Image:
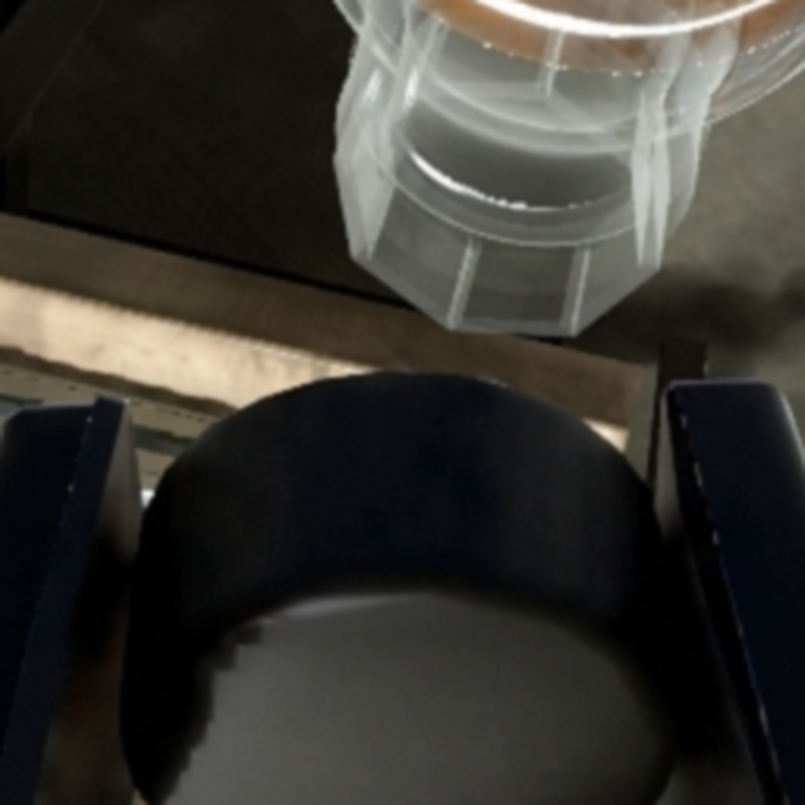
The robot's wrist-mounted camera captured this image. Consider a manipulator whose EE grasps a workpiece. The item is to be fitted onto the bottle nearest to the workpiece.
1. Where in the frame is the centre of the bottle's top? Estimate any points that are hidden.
(494, 213)
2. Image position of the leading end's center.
(401, 557)
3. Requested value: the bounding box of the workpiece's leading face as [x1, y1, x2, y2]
[140, 367, 663, 719]
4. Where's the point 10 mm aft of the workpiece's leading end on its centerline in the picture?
(401, 710)
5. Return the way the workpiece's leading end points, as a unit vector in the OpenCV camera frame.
[0.00, -0.54, 0.84]
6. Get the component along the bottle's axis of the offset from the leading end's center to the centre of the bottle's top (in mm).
31.8 mm
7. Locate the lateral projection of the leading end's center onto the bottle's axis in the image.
(406, 562)
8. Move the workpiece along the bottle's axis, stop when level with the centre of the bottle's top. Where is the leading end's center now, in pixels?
(489, 209)
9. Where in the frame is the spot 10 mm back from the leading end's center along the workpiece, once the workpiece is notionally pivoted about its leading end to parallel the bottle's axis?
(363, 706)
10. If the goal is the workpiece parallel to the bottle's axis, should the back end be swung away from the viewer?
Yes
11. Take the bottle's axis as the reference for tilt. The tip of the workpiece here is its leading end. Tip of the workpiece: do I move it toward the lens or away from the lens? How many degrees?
Toward the lens, 2.0°
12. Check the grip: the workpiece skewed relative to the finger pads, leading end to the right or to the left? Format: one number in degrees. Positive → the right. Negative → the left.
+1.2
